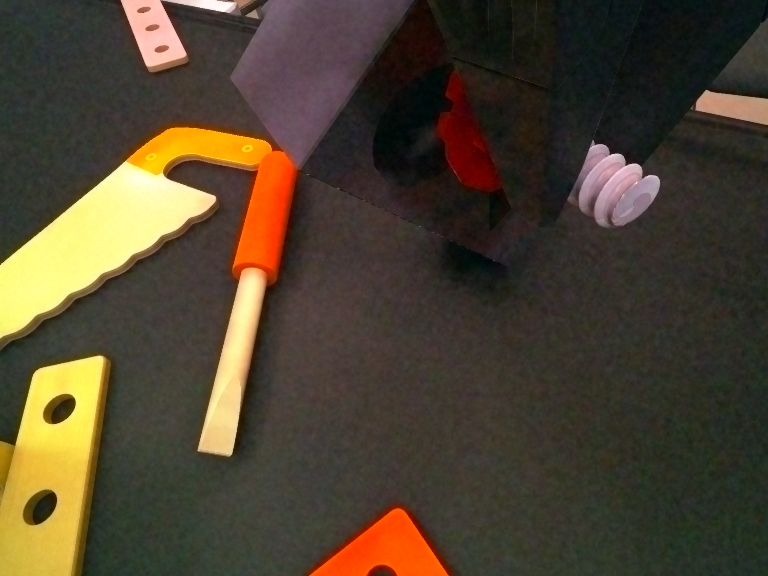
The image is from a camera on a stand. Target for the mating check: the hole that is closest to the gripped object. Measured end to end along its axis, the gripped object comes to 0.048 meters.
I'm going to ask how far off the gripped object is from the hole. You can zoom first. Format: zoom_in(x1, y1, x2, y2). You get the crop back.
zoom_in(368, 0, 768, 400)
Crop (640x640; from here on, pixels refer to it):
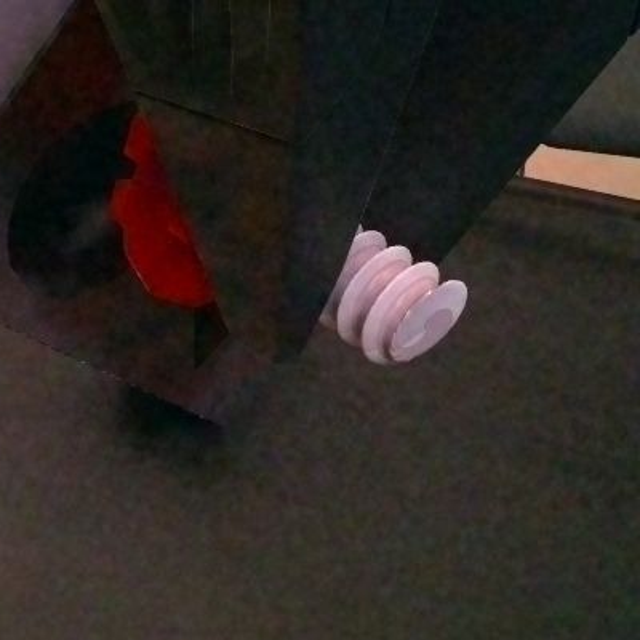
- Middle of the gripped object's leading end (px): [184, 169]
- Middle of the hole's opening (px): [99, 210]
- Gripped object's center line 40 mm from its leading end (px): [370, 292]
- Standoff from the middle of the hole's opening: 0.007 m
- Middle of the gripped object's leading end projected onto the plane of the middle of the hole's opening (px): [156, 147]
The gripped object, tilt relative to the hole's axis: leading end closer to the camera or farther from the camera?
Farther
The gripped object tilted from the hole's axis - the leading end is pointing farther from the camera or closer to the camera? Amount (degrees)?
Farther, 12.0°
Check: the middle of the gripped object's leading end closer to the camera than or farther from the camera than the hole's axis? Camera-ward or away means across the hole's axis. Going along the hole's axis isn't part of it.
Farther
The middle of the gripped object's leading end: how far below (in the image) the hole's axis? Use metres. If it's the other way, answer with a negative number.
-0.013
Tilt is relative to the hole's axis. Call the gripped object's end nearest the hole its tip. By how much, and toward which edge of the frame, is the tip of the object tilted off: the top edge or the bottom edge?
2.0° toward the bottom edge
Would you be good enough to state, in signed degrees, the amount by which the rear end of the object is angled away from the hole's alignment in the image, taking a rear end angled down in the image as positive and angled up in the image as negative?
-2.0°
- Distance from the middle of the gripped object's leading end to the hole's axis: 0.013 m
